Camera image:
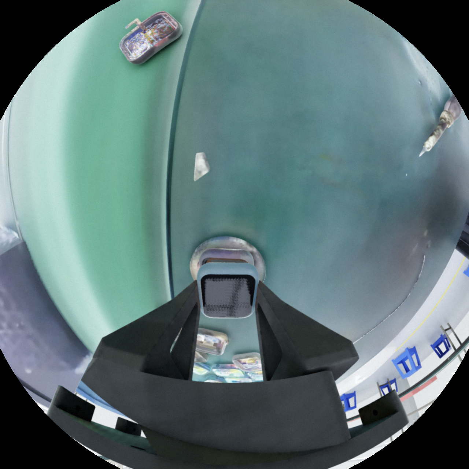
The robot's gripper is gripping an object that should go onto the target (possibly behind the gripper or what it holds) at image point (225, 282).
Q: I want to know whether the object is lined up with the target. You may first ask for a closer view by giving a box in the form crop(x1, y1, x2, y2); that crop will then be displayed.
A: crop(170, 210, 290, 330)
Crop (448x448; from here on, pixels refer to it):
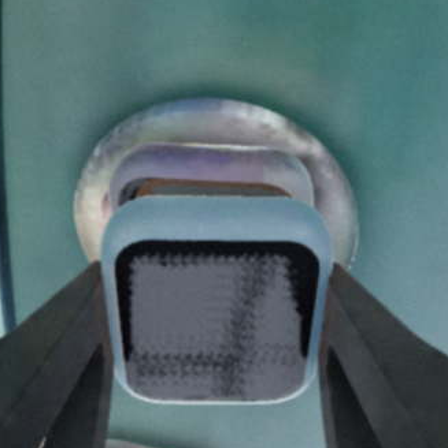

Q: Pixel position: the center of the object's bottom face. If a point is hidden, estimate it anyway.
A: (215, 294)

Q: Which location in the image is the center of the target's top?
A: (208, 269)

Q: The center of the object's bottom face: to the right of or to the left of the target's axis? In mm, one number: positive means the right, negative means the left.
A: +2.2

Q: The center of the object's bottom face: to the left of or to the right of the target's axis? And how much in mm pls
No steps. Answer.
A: Right, 2.2 mm

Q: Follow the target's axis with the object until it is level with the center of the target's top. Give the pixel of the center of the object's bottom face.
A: (220, 269)

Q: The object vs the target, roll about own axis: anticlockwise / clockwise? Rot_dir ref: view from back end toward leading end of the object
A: Clockwise

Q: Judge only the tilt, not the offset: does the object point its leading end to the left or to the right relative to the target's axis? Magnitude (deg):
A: Left, 8°

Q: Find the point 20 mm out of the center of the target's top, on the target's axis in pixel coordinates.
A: (191, 347)

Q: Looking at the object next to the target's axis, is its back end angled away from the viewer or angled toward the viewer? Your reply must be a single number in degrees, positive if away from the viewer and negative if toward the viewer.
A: -1

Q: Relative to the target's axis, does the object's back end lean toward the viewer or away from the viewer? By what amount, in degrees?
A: Toward, 1°

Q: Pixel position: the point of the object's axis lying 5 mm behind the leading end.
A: (215, 314)

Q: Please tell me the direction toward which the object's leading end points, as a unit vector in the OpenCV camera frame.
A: [-0.04, -0.42, 0.91]

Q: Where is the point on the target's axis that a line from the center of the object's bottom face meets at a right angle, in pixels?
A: (202, 294)
